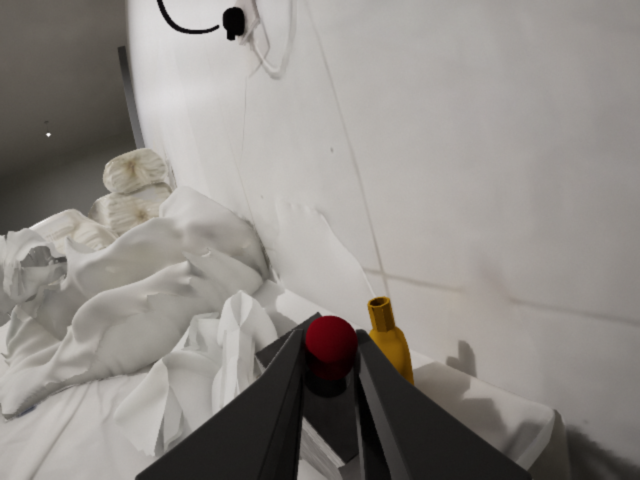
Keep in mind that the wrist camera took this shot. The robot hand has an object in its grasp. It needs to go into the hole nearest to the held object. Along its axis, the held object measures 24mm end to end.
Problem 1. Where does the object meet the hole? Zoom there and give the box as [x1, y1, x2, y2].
[260, 290, 400, 430]
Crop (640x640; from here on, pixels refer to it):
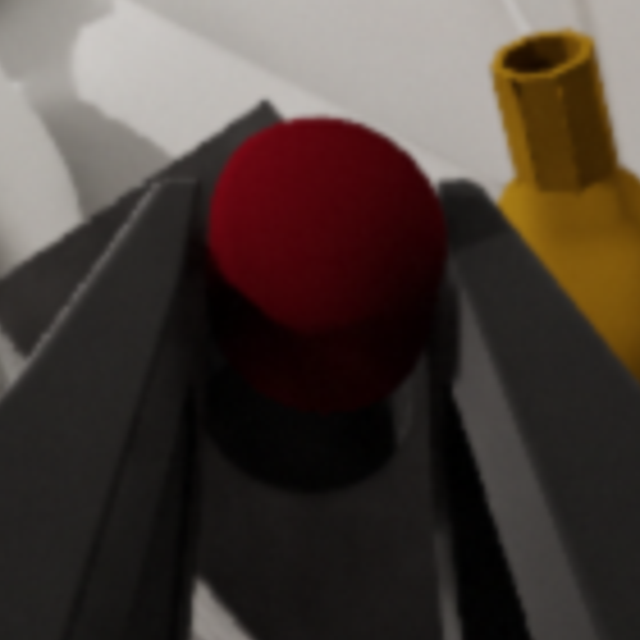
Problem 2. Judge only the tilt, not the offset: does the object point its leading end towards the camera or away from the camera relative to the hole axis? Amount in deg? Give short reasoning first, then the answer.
If it were straight, the object would be seen about 22° from end-on
It's seen about 14° from end-on
Its back end leans 22 - 14 = 8° towards the camera, so its leading end points away from the camera
Final answer: away, 8 degrees
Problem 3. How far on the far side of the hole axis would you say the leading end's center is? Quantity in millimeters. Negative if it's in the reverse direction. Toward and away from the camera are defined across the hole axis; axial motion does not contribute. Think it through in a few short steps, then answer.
Leading end at (317,304), hole at (300,390)
Gap along the axis ≈ 18.0 mm
Pushed straight in, it lands at (305,376)
Its miss has a component of 14.2 px away from the camera
Scale that way ≈ 10.53 px/mm
Offset = 14.2 / 10.53 = 1.3 mm
Final answer: 1.3
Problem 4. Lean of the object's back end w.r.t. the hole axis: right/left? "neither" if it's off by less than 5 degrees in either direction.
neither
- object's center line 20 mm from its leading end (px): (349,237)
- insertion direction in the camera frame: [-0.03, 0.67, 0.75]
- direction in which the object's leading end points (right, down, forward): [-0.08, 0.55, 0.83]
